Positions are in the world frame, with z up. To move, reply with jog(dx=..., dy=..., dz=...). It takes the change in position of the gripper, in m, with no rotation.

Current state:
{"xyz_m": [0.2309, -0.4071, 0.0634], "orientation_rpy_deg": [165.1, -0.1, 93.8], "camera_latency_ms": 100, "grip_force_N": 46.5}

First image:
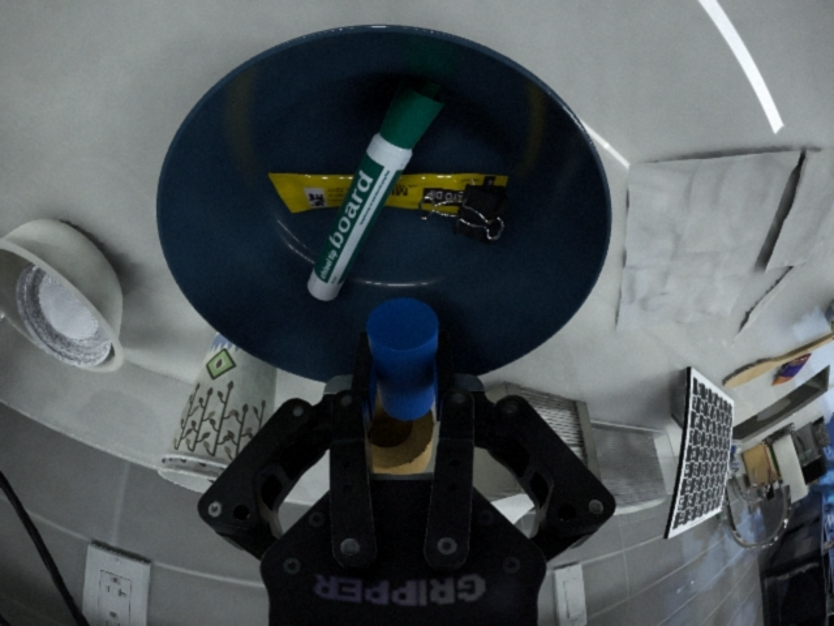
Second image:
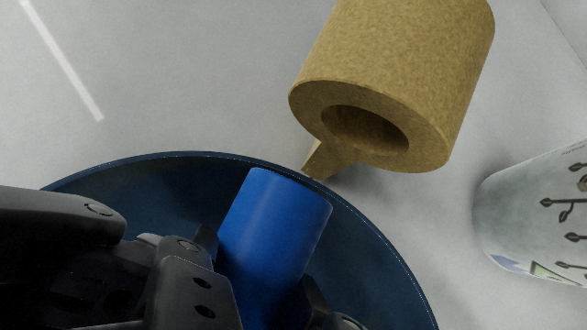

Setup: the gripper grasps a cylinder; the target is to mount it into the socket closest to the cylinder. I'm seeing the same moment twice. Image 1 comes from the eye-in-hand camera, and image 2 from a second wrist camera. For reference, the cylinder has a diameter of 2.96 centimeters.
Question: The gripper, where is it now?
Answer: [0.2309, -0.4071, 0.0634]
